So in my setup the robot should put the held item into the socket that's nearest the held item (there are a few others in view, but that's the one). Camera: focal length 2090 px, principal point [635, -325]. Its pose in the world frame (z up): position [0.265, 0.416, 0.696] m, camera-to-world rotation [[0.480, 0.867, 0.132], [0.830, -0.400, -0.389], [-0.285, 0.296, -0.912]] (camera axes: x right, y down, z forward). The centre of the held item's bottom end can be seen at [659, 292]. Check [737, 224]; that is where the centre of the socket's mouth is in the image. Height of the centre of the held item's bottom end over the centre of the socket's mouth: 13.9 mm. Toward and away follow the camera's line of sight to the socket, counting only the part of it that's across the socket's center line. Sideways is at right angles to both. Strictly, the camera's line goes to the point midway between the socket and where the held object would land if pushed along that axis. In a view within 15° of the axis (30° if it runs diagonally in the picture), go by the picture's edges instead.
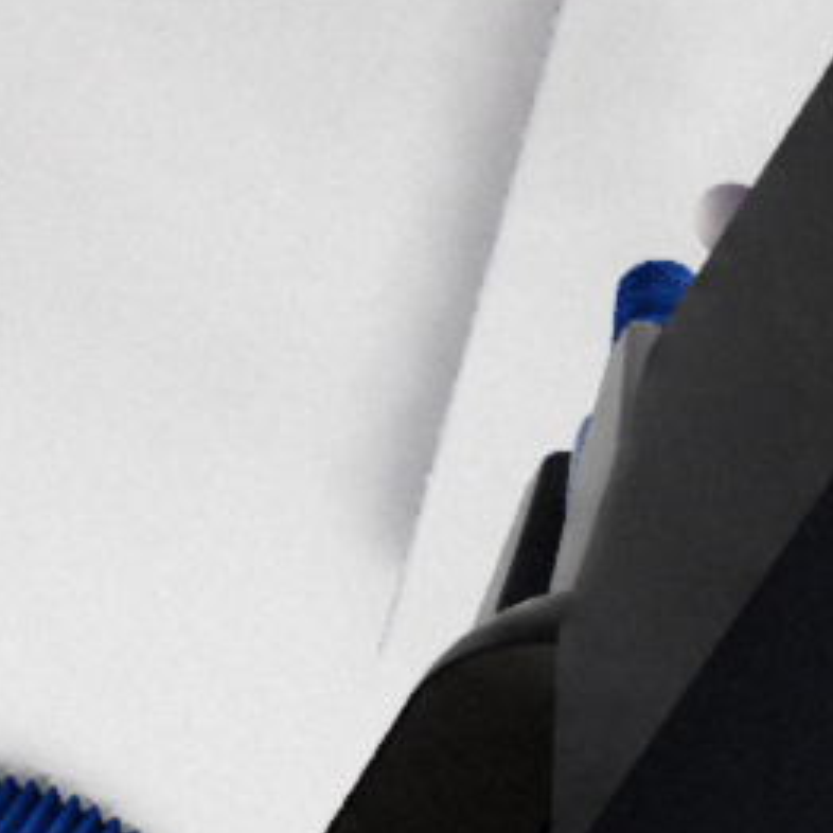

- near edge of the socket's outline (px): [754, 189]
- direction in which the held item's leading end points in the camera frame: [0.06, -0.37, 0.93]
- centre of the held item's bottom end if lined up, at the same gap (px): [701, 305]
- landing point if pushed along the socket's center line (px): [697, 212]

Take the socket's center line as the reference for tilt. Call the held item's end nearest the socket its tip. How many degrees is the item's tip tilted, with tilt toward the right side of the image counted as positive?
-14°

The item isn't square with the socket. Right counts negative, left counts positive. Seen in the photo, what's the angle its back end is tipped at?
-14°

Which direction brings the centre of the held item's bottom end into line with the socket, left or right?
right

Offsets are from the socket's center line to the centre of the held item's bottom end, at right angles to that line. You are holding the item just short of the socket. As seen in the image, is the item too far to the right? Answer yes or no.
No

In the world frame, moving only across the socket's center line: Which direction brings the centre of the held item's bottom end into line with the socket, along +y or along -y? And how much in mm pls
3.1 mm +y

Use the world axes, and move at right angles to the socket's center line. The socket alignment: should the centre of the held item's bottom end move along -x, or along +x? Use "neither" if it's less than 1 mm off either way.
+x

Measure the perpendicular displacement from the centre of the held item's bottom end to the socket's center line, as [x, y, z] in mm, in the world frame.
[2.6, 3.1, 0.0]

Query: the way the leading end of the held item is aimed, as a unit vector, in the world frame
[-0.17, -0.16, -0.97]
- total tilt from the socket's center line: 14 deg
